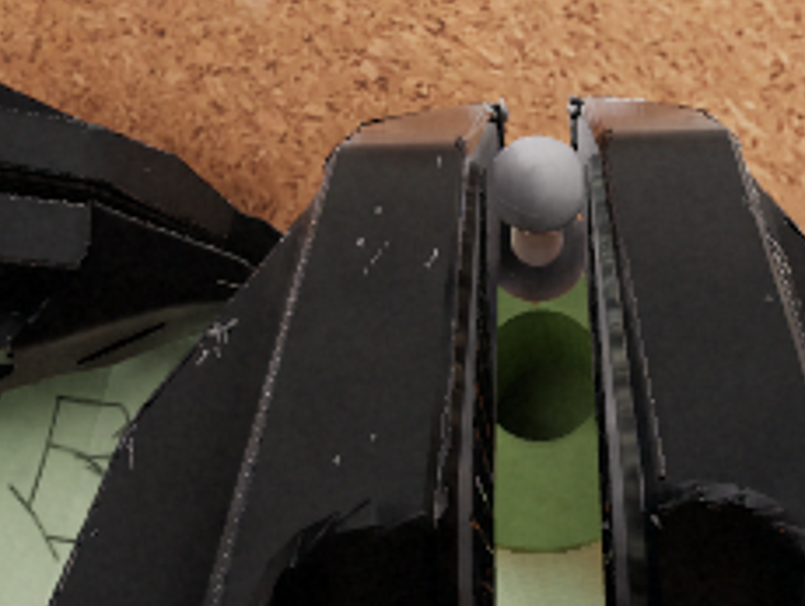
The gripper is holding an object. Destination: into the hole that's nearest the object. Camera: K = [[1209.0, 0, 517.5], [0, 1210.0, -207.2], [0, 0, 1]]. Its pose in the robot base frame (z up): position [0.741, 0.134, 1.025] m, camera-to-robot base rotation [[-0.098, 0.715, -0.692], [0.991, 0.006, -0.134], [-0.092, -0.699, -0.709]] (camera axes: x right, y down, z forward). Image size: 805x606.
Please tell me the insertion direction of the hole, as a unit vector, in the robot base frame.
[0.00, 0.00, -1.00]

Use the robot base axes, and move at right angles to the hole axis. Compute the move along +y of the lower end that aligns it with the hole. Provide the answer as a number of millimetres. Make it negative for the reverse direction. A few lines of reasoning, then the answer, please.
Move right ≈ -0.7 mm, along [-0.30, 0.95, 0.00]
Move to the far side ≈ 0.3 mm, along [-0.95, -0.30, 0.00]
y: -0.7 × 0.95 + 0.3 × -0.3 = -0.8 mm
Answer: -0.8

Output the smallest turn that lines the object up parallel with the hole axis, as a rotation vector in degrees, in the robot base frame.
[5, -1, 0]

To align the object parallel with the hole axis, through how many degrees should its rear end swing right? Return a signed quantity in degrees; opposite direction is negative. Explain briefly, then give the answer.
Lower end at (534, 306)
20 mm back along its center line: (537, 201)
If it were straight, that would be at (511, 194)
The difference has a component of 24.0 px right
At about 14.11 px/mm, that's 24.0 / 14.11 = 1.7 mm
Its rear end leans asin(1.7 / 20) = 5° that way, so its lower end points left
Answer: -5

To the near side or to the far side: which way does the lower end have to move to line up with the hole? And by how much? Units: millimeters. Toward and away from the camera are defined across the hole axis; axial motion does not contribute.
0.3 mm to the far side

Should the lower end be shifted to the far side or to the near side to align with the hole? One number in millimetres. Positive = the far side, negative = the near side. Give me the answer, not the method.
+0.3

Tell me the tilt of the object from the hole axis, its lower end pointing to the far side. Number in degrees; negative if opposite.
+3

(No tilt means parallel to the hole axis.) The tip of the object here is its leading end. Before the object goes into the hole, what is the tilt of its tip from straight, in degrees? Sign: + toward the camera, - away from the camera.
-3°

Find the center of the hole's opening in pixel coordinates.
(540, 373)

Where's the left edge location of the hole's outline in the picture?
(478, 388)

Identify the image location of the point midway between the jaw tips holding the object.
(537, 131)

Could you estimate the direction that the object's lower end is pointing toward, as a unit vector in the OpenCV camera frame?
[0.00, 0.68, 0.73]

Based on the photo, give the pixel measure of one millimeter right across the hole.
10.9

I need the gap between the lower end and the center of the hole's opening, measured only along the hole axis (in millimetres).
15.9

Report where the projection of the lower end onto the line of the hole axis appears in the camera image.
(525, 304)

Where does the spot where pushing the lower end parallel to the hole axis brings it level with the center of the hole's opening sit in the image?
(548, 375)
